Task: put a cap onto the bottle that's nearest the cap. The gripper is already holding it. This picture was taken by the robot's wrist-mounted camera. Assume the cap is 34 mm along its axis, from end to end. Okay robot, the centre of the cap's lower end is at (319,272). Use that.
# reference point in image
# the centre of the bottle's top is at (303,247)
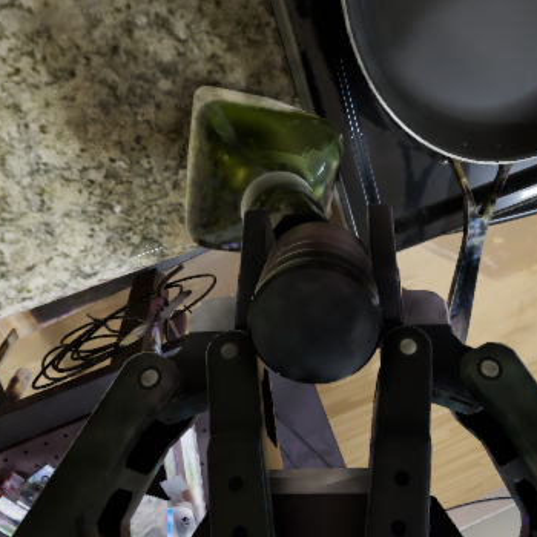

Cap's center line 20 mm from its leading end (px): (317,302)
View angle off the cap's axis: 22°
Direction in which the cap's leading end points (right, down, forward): [0.01, -0.36, 0.93]
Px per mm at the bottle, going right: 3.0
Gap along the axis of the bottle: 23.0 mm
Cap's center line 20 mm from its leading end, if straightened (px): (338,302)
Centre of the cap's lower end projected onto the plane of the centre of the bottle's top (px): (303,247)
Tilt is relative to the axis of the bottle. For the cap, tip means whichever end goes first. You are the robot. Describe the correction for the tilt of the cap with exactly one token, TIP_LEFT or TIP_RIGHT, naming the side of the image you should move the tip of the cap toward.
TIP_LEFT
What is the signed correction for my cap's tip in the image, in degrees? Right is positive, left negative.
-15°
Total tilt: 15°
